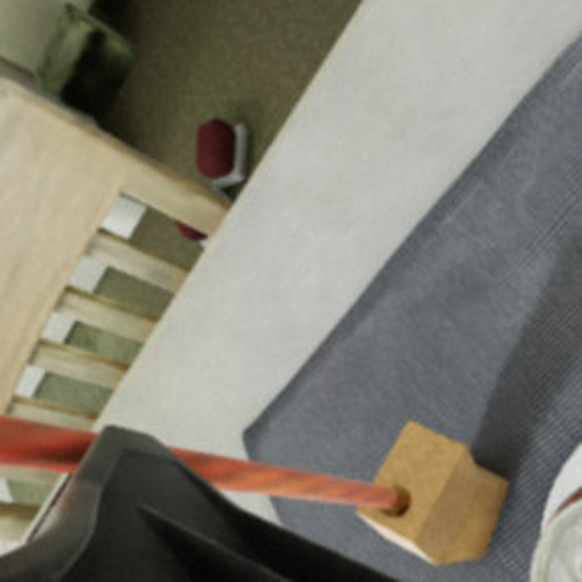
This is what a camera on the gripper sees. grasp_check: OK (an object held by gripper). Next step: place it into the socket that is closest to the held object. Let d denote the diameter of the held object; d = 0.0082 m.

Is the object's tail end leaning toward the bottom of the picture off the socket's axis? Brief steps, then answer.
Leading end at (386, 497)
50 mm back along its center line: (327, 488)
If it were straight, that would be at (348, 456)
The difference has a component of 29.3 px toward the bottom of the picture
At about 2.99 px/mm, that's 29.3 / 2.99 = 9.8 mm
Its tail end leans asin(9.8 / 50) = 11° that way, so its leading end points toward the top of the picture
Answer: yes
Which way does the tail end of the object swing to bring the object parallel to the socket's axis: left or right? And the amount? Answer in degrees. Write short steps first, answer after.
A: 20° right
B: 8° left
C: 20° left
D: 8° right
Leading end at (386, 497)
50 mm back along its center line: (327, 488)
If it were straight, that would be at (348, 456)
The difference has a component of 21.4 px left
At about 3.0 px/mm, that's 21.4 / 3.0 = 7.1 mm
Its tail end leans asin(7.1 / 50) = 8° that way, so its leading end points right
Answer: D
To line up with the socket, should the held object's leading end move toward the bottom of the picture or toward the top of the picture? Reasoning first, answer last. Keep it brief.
Leading end at (386, 497), socket at (394, 500)
Gap along the axis ≈ 15.8 mm
Pushed straight in, it lands at (396, 507)
Its miss has a component of 6.9 px toward the bottom of the picture
Scale that way ≈ 2.38 px/mm
Offset = 6.9 / 2.38 = 2.9 mm
Answer: up
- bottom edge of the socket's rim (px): (394, 517)
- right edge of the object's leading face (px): (396, 496)
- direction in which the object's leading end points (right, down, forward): [0.40, 0.12, 0.91]
